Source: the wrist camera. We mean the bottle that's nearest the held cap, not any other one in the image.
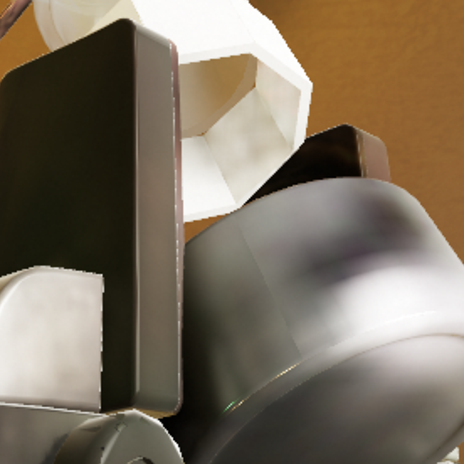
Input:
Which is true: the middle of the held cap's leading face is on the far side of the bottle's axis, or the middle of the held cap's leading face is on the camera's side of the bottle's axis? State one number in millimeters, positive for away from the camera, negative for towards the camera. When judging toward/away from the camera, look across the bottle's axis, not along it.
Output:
-0.2

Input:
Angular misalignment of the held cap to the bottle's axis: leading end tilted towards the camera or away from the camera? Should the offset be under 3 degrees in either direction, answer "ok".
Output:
Towards

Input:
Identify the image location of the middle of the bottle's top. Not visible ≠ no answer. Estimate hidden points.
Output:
(201, 140)

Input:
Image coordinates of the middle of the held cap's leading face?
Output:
(274, 293)

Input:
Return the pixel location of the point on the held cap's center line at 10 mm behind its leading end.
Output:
(316, 376)

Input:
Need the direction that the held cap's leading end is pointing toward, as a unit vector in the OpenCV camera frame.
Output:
[-0.36, -0.59, 0.72]

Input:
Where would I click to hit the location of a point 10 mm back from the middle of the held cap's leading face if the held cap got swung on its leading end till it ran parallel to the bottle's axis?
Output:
(312, 374)
